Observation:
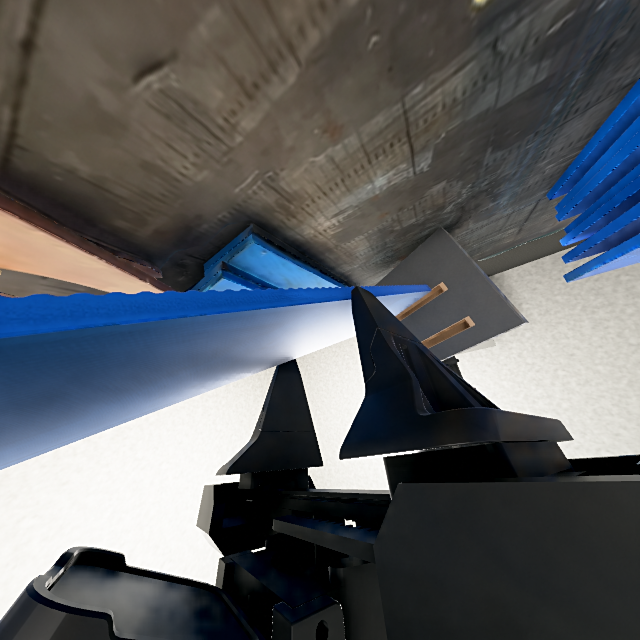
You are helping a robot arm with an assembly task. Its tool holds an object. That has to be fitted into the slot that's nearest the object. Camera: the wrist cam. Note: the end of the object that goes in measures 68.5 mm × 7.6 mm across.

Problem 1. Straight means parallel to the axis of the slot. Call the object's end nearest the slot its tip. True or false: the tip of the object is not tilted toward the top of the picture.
False
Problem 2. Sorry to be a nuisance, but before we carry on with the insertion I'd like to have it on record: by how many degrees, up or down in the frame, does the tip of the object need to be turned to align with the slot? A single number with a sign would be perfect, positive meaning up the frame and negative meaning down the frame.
-8°
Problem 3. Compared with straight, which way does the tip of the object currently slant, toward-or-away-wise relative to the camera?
Away from the camera
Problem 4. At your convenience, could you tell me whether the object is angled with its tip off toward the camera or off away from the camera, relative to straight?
Away
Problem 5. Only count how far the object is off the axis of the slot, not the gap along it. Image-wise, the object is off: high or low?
Low
